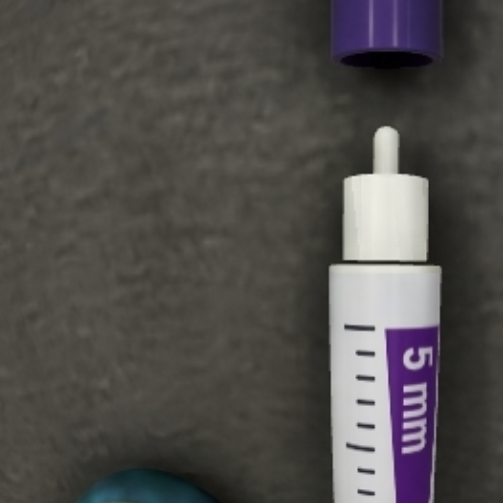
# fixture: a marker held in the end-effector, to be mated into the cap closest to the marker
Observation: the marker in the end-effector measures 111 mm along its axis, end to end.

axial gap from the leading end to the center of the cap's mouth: 10.0 mm
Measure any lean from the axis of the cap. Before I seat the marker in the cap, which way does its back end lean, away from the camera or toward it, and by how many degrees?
Toward the camera, by 11 degrees.
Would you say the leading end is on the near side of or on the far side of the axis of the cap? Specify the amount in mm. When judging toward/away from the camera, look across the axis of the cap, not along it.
near side, 1.5 mm
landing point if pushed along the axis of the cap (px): [386, 58]
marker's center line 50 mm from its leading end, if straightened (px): [387, 447]
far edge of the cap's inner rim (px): [386, 68]
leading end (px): [386, 126]
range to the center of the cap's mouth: 7.8 cm
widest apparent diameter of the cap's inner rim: 92 px
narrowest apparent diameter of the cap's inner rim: 17 px
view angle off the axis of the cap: 78°
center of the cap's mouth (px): [386, 60]
